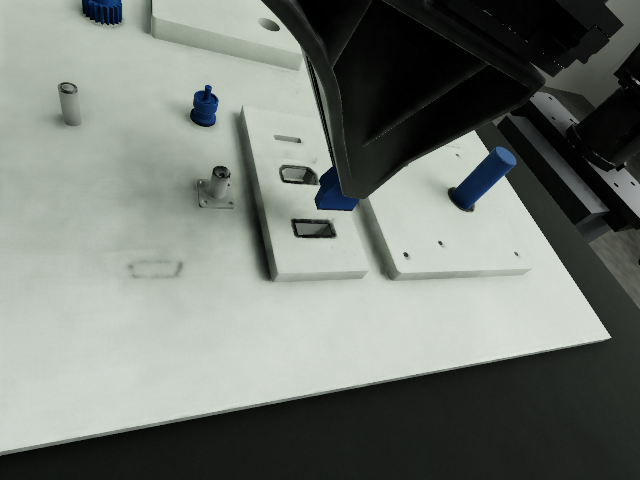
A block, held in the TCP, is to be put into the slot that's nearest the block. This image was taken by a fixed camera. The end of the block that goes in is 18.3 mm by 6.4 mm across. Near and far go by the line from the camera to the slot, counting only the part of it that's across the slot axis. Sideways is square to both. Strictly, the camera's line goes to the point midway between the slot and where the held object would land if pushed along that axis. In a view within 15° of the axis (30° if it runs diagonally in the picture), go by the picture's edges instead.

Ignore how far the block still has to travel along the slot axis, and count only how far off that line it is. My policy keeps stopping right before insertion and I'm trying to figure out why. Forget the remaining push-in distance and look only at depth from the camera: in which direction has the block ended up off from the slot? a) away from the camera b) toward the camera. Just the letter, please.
a
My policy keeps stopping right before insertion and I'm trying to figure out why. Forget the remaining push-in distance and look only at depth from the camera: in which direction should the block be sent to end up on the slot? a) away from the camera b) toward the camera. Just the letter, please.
b
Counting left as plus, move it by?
1.9 mm
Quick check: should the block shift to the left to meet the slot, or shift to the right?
It should shift to the left.
